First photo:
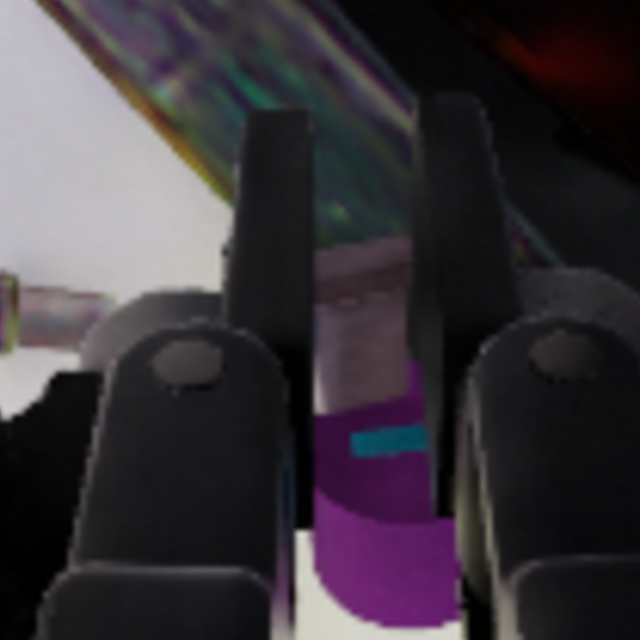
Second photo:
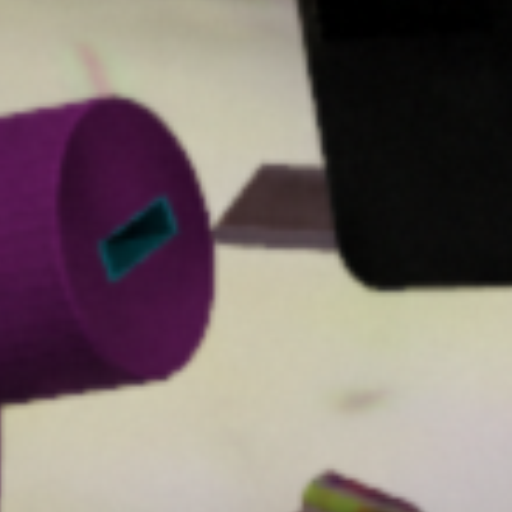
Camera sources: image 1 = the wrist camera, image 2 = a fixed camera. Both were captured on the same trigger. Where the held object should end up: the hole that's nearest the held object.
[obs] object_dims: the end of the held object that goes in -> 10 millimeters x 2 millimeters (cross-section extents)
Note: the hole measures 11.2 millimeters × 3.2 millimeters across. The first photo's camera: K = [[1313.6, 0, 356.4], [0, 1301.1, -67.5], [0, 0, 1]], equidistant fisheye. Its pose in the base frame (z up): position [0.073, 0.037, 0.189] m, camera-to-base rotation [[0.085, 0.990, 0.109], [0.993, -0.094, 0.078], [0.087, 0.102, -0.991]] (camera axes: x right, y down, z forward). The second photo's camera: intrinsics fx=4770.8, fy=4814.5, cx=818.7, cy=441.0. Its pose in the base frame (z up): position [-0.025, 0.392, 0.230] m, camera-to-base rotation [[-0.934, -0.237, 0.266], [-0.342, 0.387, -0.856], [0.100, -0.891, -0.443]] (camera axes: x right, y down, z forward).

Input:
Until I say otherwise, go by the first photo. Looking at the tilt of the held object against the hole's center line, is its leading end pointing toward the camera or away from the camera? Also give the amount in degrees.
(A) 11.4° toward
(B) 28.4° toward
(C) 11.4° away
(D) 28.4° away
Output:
A
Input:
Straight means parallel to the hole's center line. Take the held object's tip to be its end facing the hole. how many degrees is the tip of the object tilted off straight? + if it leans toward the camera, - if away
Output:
+11.4°
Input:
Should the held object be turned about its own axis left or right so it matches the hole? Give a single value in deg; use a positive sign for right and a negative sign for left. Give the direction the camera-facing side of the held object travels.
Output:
-13.7
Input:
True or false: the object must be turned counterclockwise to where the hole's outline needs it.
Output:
False
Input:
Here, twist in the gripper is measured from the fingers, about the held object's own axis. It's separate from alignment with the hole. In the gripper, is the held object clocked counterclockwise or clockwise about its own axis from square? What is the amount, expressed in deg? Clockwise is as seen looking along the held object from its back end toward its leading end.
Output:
Counterclockwise, 18.7°
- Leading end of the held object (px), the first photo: x=362, y=402
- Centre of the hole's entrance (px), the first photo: x=408, y=438
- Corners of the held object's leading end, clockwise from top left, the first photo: x=316, y=407, x=402, y=386, x=408, y=396, x=322, y=417
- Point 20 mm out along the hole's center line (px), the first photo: x=405, y=320
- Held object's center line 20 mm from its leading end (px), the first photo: x=357, y=250
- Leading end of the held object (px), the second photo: x=237, y=203
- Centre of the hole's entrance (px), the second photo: x=138, y=238
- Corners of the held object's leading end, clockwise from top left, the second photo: x=259, y=161, x=265, y=181, x=215, y=245, x=210, y=226
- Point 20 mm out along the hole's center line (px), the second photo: x=334, y=203
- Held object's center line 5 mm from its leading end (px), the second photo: x=288, y=206
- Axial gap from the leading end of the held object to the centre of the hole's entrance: 8 mm
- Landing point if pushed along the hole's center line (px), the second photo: x=163, y=216
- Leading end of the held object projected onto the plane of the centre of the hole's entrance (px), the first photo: x=365, y=444
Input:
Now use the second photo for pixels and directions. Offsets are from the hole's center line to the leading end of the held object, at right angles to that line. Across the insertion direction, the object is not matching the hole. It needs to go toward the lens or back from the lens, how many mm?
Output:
Toward the lens, 5 mm.
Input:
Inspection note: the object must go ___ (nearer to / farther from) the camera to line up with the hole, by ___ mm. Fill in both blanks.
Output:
Nearer to, 5 mm
